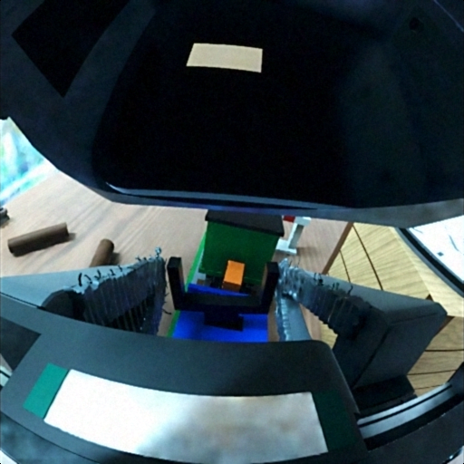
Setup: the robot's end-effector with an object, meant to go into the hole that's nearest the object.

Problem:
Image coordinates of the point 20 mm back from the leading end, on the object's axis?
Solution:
(222, 296)
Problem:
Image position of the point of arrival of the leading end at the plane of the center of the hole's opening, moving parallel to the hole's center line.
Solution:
(220, 320)
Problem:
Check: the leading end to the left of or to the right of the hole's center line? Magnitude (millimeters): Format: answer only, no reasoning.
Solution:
2.5 mm left
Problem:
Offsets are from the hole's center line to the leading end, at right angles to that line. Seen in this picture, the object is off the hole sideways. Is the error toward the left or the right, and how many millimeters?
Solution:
Toward the left, 2.5 mm
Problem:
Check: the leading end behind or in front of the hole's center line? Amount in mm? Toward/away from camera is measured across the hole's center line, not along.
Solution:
0.6 mm in front
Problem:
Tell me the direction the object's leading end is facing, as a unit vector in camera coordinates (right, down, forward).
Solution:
[-0.06, 0.84, 0.55]
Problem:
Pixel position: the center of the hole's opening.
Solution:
(224, 320)
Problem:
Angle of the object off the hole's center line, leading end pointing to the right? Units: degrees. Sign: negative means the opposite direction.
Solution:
7
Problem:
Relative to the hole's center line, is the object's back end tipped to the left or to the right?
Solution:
left
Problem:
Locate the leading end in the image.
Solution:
(221, 316)
